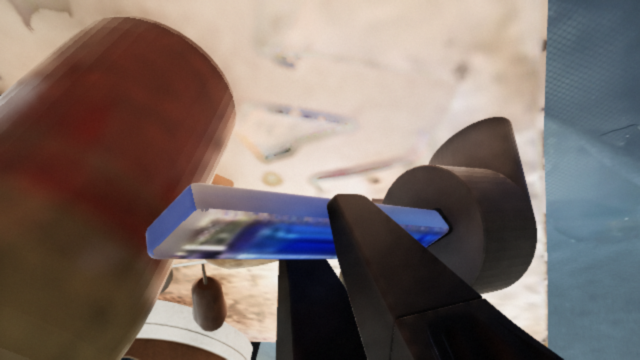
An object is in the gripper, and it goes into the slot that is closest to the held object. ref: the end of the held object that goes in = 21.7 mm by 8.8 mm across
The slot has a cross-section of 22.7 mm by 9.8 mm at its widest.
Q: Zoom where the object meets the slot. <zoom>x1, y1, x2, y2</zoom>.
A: <zoom>130, 20, 470, 360</zoom>
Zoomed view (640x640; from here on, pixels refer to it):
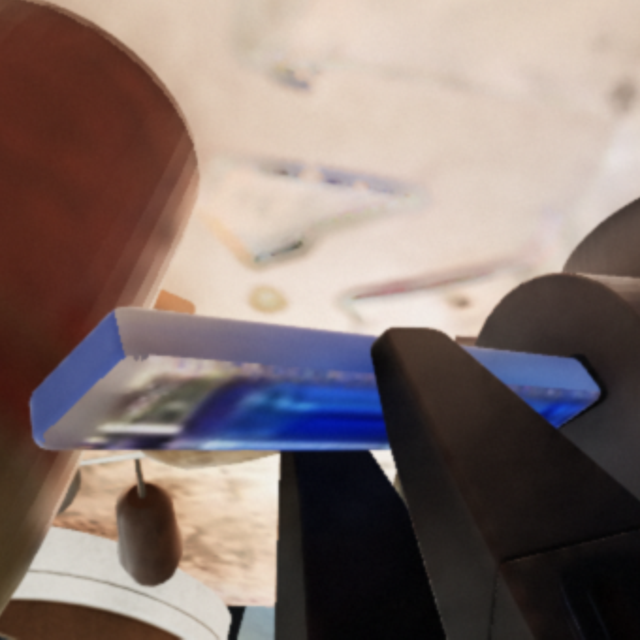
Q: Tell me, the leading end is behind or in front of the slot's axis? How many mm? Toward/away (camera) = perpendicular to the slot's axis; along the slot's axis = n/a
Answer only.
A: 1.8 mm in front
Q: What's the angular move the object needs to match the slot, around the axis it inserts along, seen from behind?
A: 4 degrees clockwise
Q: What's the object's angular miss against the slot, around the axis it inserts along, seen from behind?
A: 4 degrees counterclockwise
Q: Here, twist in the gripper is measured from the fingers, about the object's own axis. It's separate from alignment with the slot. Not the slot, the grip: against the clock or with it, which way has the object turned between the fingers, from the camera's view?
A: against
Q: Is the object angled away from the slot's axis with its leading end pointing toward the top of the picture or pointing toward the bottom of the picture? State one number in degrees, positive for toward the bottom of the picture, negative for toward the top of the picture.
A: 5
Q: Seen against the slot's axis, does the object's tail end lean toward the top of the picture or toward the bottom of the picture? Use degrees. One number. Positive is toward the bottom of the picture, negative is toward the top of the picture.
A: -5
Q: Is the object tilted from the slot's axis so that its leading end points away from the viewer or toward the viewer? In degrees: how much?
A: 1 deg away
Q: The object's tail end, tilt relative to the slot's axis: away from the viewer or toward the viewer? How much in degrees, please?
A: 1 deg toward
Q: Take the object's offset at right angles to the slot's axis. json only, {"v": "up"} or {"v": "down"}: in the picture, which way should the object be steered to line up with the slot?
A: {"v": "up"}
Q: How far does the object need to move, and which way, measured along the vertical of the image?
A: 1.0 mm toward the top
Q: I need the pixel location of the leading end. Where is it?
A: (552, 406)
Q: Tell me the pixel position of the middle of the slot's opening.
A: (552, 400)
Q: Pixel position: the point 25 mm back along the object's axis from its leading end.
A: (443, 400)
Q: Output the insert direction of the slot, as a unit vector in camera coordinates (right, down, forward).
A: [0.83, 0.03, 0.56]
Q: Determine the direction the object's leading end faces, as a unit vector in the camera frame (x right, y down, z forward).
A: [0.82, 0.12, 0.56]
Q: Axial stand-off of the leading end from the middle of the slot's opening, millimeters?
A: 2.1 mm
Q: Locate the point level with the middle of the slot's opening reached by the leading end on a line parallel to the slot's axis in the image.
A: (561, 405)
